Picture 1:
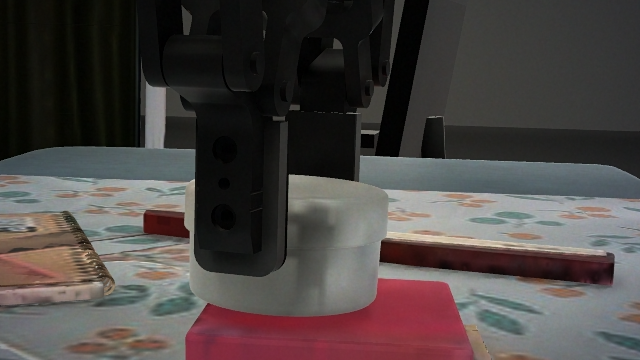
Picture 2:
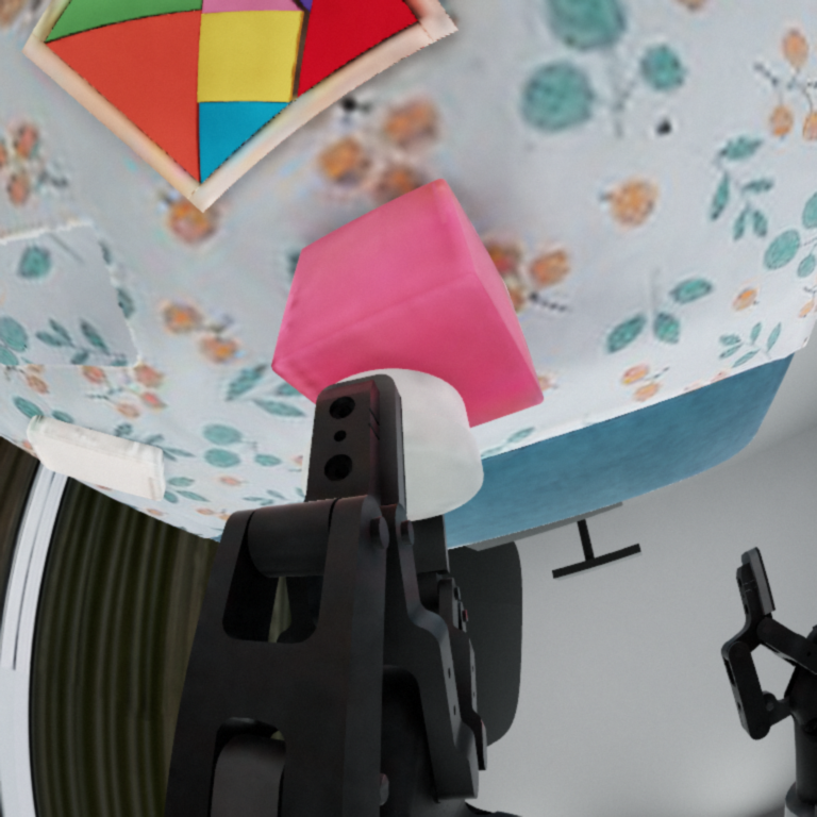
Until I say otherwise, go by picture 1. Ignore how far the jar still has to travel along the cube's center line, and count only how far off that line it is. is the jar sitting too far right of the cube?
no
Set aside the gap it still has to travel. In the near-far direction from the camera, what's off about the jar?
It's too near the camera.
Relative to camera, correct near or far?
Far
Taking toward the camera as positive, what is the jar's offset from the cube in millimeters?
2.9 mm
